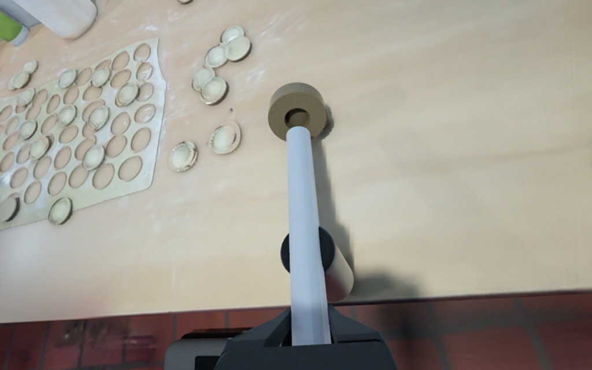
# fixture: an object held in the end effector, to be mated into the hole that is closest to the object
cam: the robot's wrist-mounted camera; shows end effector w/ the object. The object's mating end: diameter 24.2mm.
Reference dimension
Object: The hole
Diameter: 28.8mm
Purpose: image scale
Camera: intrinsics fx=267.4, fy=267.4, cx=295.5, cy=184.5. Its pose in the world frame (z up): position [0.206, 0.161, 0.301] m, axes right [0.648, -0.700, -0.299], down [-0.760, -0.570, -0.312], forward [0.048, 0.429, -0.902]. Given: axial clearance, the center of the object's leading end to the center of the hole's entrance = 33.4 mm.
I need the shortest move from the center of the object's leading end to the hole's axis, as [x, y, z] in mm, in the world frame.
[-1.4, -0.3, -2.5]
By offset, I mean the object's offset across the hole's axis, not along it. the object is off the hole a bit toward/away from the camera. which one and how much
toward, 2.8 mm
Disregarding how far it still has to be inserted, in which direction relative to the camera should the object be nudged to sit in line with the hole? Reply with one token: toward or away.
away
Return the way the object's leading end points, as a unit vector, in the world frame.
[0.62, 0.74, -0.26]
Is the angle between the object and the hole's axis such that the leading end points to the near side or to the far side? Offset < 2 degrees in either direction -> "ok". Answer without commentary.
near side
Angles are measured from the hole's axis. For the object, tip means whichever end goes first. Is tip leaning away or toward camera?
toward
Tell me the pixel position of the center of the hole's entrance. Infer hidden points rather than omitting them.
(297, 119)
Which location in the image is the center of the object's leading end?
(298, 135)
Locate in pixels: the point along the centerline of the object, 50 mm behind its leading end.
(300, 173)
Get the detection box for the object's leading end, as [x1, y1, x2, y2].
[286, 126, 310, 143]
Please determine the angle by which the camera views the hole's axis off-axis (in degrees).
32 degrees
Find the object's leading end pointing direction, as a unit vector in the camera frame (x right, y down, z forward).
[-0.04, -0.81, 0.58]
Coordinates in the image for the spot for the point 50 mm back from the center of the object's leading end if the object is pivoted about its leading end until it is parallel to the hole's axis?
(299, 167)
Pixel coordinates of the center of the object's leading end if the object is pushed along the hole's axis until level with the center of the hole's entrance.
(297, 117)
